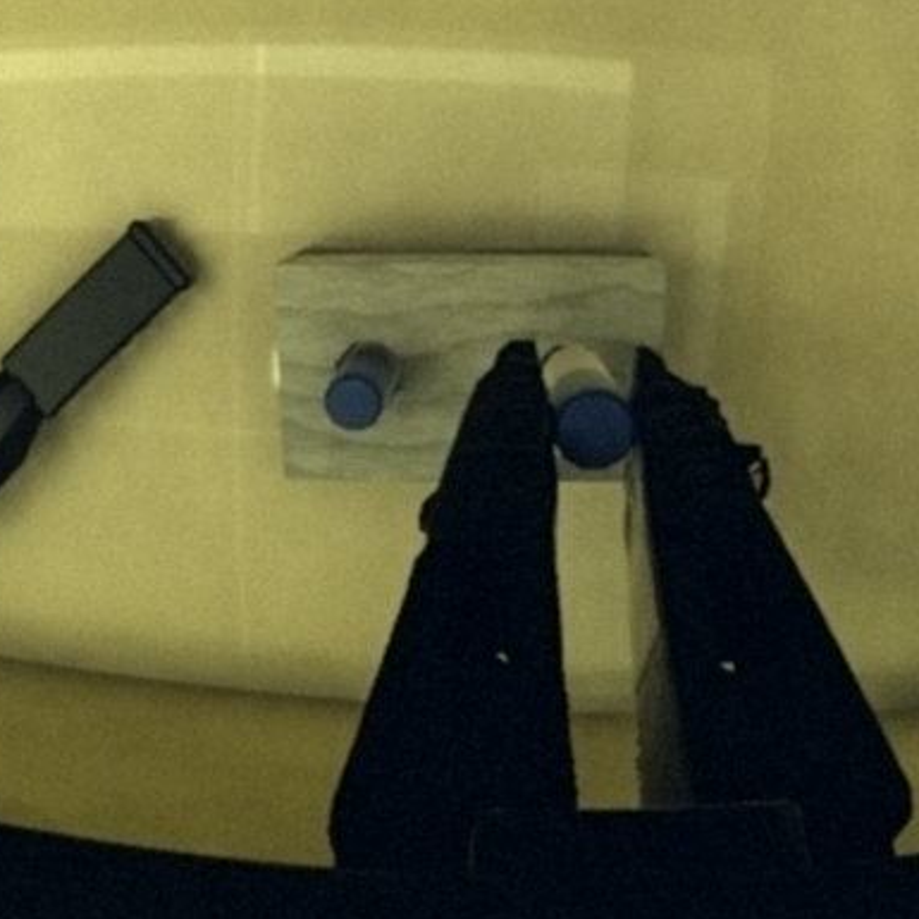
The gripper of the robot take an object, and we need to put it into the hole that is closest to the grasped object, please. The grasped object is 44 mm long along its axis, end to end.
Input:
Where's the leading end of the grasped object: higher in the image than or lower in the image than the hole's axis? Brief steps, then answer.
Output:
Leading end at (573, 375), hole at (569, 376)
Gap along the axis ≈ 10.6 mm
Pushed straight in, it lands at (568, 359)
Its miss has a component of 17.8 px toward the top of the picture
Scale that way ≈ 6.12 px/mm
Offset = 17.8 / 6.12 = 2.9 mm
Answer: Higher
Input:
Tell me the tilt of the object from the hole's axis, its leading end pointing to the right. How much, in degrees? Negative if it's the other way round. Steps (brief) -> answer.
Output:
Leading end at (573, 375)
30 mm back along its center line: (586, 408)
If it were straight, that would be at (591, 437)
The difference has a component of 5.3 px to the left
At about 8.52 px/mm, that's 5.3 / 8.52 = 0.6 mm
Its tail end leans asin(0.6 / 30) = 1° that way, so its leading end points to the right
Answer: 1
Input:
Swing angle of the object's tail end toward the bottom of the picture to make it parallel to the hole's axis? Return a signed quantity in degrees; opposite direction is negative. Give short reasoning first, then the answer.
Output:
Leading end at (573, 375)
30 mm back along its center line: (586, 408)
If it were straight, that would be at (591, 437)
The difference has a component of 28.0 px toward the top of the picture
At about 8.19 px/mm, that's 28.0 / 8.19 = 3.4 mm
Its tail end leans asin(3.4 / 30) = 7° that way, so its leading end points toward the bottom of the picture
Answer: 7
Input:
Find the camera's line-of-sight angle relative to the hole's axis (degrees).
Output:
15 deg
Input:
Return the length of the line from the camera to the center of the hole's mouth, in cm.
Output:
15.2 cm
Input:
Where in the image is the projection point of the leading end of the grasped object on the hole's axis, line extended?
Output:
(574, 394)
